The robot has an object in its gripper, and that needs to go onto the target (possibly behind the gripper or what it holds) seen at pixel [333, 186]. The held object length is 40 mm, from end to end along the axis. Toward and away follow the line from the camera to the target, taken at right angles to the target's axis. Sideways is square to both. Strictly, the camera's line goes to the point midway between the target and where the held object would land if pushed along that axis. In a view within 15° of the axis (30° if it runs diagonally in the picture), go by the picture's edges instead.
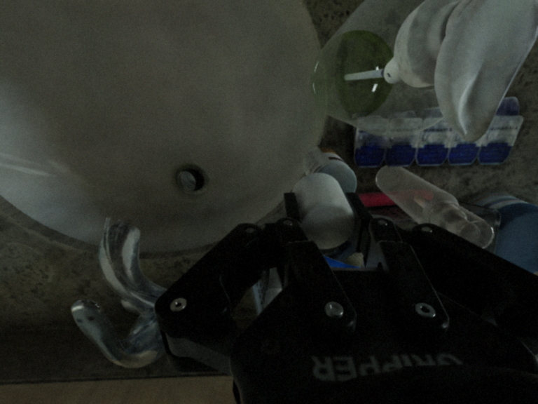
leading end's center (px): [316, 195]
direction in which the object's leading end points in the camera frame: [0.02, -0.48, 0.88]
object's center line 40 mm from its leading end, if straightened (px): [324, 220]
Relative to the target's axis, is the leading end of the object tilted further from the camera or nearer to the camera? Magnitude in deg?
nearer, 6 degrees
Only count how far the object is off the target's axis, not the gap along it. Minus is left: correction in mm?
14.2 mm
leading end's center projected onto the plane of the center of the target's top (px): [313, 188]
